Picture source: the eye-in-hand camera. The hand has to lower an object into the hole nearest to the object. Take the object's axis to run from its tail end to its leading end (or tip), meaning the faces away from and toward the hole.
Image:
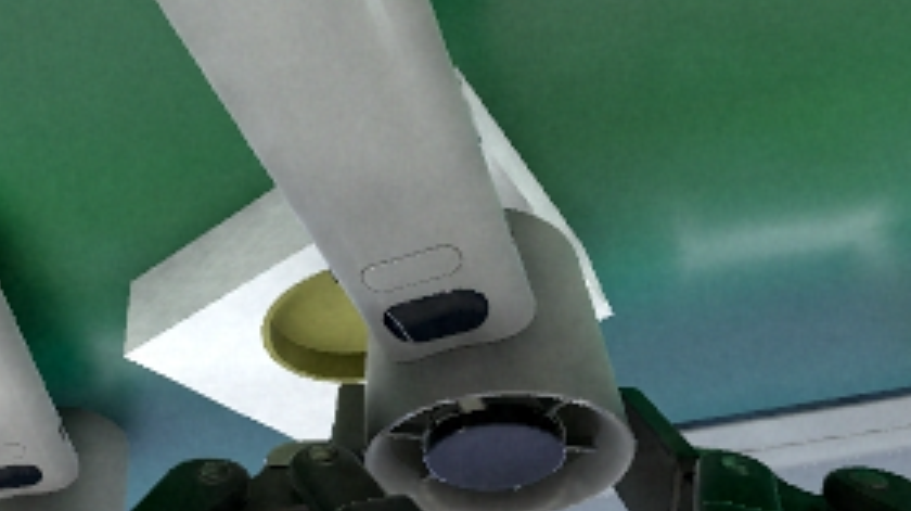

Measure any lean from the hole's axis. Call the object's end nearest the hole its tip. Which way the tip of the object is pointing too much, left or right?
It points too much to the right.
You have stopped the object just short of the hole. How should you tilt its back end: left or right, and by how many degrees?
Right, 6.9°
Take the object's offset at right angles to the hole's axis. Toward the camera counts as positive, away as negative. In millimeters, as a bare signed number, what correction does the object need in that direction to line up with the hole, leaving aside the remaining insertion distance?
-22.7
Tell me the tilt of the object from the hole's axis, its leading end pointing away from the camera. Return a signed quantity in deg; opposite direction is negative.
4.9
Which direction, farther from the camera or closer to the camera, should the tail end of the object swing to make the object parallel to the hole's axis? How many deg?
4.9° farther
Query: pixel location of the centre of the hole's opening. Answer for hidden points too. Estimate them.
[364, 328]
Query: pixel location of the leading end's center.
[472, 283]
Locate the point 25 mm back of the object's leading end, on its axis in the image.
[482, 358]
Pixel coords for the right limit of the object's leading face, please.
[579, 269]
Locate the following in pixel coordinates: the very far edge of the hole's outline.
[379, 376]
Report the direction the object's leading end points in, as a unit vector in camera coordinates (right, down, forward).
[0.02, -0.76, 0.65]
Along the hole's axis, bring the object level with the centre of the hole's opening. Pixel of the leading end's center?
[465, 258]
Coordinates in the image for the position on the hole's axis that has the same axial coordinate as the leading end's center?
[367, 353]
